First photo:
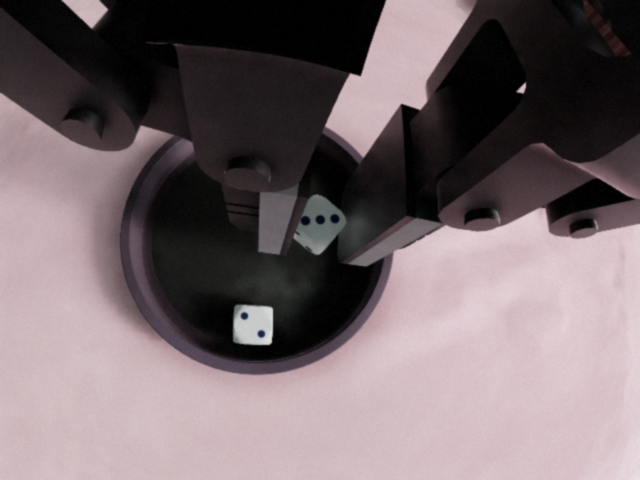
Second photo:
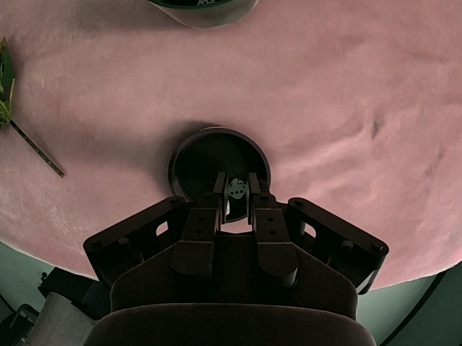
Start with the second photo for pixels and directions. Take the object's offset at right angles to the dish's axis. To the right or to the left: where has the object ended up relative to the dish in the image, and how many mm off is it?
To the right, 15 mm

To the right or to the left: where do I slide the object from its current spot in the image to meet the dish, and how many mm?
To the left, 15 mm

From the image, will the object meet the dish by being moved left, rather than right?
Yes

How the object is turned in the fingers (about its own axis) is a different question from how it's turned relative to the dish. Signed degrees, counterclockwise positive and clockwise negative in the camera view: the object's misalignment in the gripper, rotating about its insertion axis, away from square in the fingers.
-33°

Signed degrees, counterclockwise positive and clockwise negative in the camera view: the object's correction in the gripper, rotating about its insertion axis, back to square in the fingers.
33°

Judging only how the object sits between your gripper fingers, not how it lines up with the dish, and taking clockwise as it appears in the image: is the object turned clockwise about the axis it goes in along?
Yes

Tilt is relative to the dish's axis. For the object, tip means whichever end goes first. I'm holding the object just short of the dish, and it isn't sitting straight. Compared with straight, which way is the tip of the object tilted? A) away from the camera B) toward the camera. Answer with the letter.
B

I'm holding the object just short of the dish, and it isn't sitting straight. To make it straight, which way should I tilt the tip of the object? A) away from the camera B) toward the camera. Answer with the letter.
A

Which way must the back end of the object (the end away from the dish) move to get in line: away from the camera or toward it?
Toward it
